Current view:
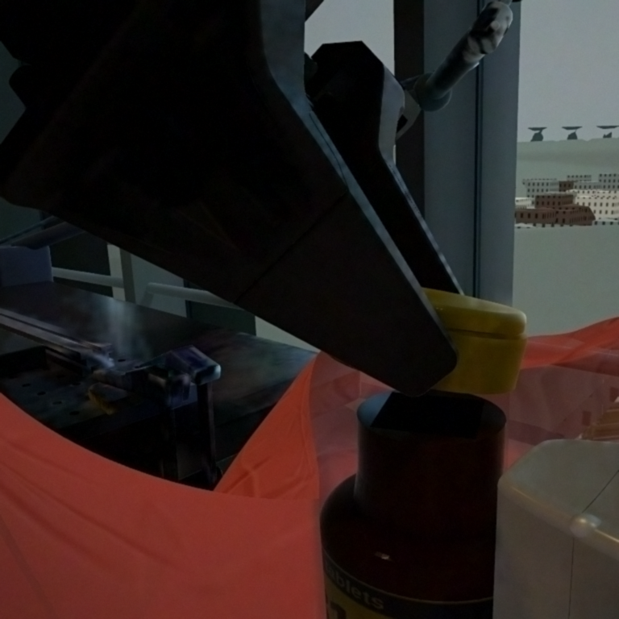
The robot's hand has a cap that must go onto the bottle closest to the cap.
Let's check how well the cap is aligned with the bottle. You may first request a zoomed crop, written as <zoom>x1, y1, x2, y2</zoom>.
<zoom>270, 210, 560, 500</zoom>
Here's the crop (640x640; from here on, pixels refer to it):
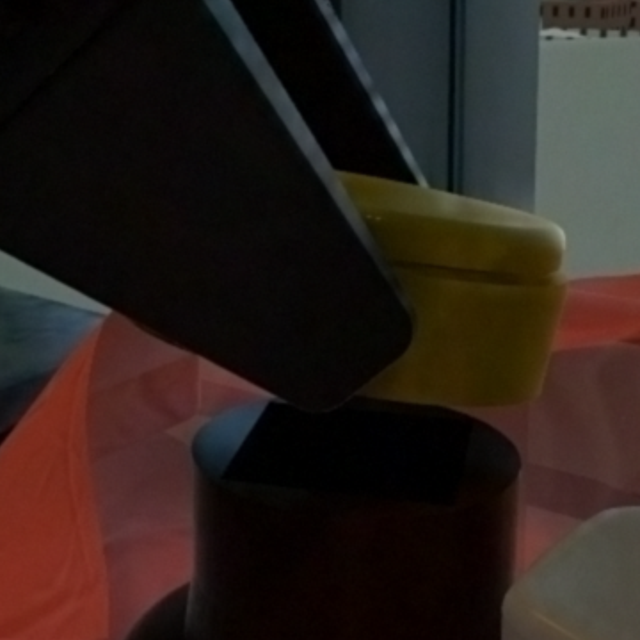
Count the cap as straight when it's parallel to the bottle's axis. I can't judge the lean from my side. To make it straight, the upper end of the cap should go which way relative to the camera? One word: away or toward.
toward
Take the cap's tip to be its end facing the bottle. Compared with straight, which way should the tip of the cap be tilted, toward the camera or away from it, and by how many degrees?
Away from the camera, 7°
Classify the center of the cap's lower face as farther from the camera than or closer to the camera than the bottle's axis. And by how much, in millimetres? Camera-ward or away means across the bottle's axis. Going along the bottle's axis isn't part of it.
0 mm
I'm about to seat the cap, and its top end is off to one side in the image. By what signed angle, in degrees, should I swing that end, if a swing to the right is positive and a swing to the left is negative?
-10°
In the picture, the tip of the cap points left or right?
left
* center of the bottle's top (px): (352, 447)
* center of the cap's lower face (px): (326, 342)
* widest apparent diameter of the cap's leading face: 427 px
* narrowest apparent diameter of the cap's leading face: 80 px
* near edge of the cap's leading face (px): (328, 390)
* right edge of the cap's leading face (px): (539, 383)
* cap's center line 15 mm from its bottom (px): (355, 187)
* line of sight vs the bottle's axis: 68°
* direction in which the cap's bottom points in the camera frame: [-0.16, 0.98, 0.13]
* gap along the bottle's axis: 11 mm
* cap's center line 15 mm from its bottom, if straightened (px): (327, 187)
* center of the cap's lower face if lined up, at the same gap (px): (353, 343)
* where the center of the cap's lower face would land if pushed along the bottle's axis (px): (326, 446)
